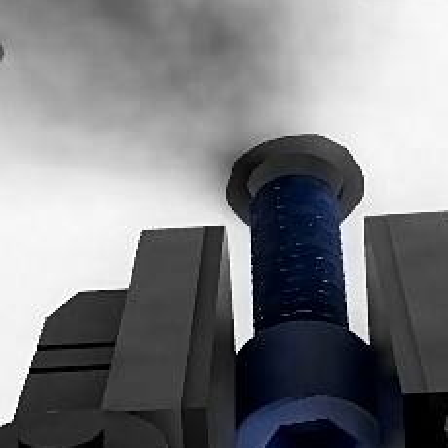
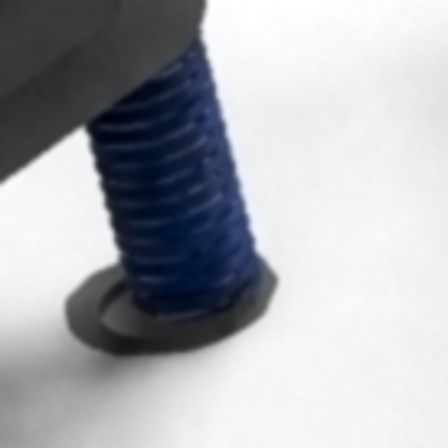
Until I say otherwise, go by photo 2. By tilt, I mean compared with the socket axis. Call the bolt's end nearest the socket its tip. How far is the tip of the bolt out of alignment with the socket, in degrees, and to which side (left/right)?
2 degrees, right

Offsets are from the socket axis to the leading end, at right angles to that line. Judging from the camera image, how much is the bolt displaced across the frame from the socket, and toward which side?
1.6 mm toward the right

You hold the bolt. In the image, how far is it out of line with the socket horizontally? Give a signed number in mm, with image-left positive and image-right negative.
-1.6 mm
